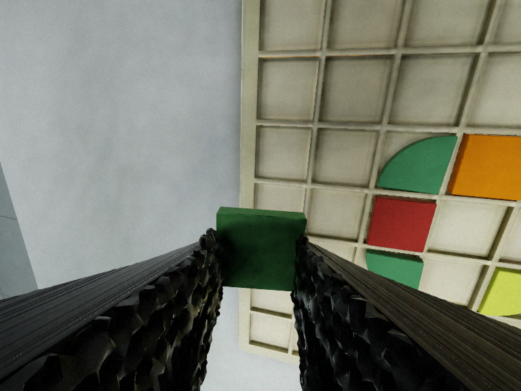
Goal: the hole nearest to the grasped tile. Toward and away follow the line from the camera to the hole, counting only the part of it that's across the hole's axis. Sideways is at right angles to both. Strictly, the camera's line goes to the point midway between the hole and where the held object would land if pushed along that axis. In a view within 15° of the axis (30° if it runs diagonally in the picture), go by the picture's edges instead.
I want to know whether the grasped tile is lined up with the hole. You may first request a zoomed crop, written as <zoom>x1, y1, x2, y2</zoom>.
<zoom>190, 80, 400, 290</zoom>
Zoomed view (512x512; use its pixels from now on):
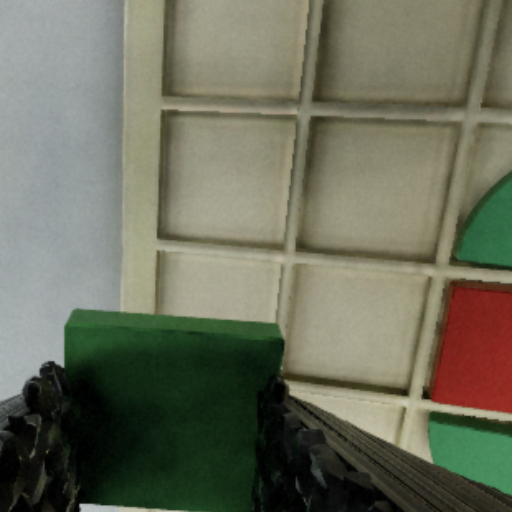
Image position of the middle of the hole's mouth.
(213,314)
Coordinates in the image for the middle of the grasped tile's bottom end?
(169,405)
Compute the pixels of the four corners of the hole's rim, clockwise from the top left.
(155,248), (282,261), (270,379), (152,362)
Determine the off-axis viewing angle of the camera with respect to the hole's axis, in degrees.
24
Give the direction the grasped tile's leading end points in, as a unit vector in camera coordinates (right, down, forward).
[0.03, -0.34, 0.94]
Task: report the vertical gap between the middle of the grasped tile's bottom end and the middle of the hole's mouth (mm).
54.8
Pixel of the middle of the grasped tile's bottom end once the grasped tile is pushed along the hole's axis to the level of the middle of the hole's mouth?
(230,278)
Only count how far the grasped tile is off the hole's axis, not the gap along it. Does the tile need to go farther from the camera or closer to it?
Farther from the camera, by 9.4 mm.
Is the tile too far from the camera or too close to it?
Too close to the camera, by 9.4 mm.
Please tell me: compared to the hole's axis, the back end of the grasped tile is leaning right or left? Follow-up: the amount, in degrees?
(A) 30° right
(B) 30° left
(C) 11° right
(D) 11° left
C
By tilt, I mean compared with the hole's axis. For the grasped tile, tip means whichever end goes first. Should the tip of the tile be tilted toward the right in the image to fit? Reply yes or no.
yes
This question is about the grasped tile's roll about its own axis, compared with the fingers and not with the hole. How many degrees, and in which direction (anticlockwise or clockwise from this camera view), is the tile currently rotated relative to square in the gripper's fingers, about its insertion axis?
2°, clockwise
